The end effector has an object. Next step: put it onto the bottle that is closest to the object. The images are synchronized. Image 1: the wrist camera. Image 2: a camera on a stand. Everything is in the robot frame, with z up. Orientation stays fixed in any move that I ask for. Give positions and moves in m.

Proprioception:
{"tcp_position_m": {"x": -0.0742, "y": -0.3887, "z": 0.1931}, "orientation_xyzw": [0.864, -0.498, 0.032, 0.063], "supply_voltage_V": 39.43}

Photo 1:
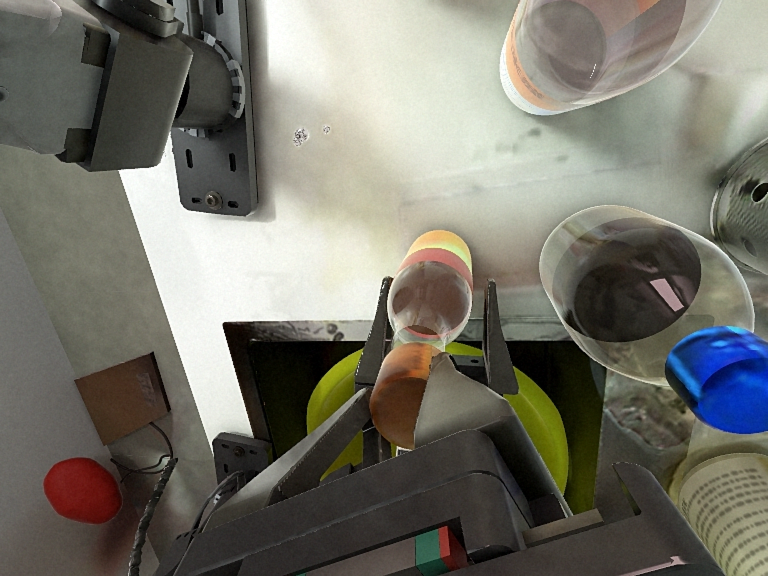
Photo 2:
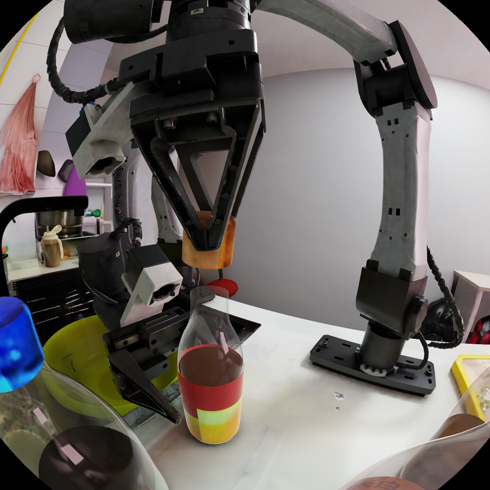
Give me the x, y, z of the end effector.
{"x": -0.0742, "y": -0.3887, "z": 0.1931}
